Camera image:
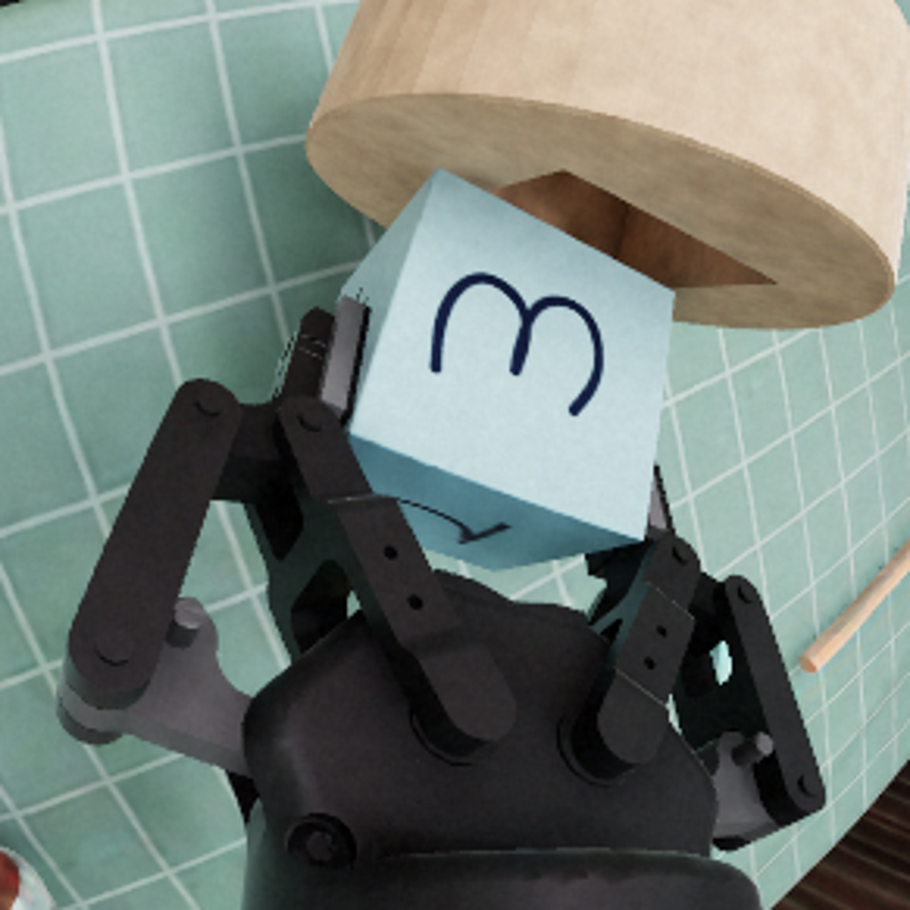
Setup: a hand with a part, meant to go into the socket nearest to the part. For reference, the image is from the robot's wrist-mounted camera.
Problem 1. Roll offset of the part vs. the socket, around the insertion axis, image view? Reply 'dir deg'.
ccw 8

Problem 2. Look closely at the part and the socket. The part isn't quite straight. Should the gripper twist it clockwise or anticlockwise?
clockwise

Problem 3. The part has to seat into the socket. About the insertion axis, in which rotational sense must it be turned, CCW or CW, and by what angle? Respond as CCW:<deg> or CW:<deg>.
CW:8

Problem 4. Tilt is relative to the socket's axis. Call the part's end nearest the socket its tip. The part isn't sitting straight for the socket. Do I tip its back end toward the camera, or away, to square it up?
Away

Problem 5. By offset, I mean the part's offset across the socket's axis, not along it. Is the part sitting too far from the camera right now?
Yes

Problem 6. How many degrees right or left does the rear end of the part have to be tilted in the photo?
2° left.

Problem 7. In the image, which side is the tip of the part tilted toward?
Left

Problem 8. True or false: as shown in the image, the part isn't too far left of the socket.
False

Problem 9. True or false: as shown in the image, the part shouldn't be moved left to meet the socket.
True
